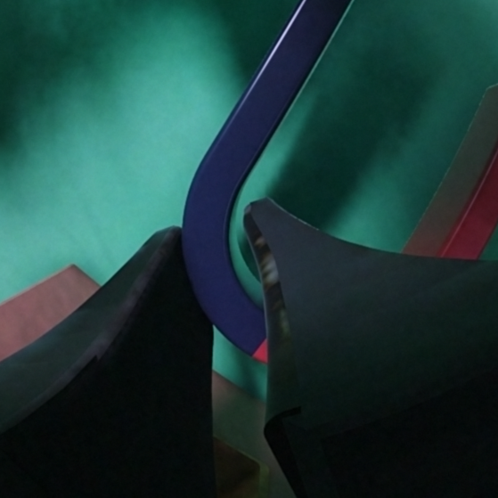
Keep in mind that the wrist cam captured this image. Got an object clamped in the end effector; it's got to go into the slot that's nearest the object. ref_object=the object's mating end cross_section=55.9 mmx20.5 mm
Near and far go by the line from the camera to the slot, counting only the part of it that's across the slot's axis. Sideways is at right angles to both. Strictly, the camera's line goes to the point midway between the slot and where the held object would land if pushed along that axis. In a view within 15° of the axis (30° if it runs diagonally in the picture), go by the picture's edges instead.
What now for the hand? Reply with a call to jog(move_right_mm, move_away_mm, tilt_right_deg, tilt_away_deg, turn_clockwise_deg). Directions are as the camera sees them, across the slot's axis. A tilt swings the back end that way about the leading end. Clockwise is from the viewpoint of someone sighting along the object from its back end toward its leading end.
jog(0.2, -8.7, 4, -1, -1)
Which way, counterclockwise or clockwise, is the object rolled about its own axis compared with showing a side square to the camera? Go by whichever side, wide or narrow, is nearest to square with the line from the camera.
Counterclockwise
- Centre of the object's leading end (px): (250, 338)
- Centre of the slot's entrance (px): (159, 434)
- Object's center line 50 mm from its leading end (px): (378, 143)
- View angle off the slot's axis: 51.3°
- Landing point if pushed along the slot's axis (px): (174, 418)
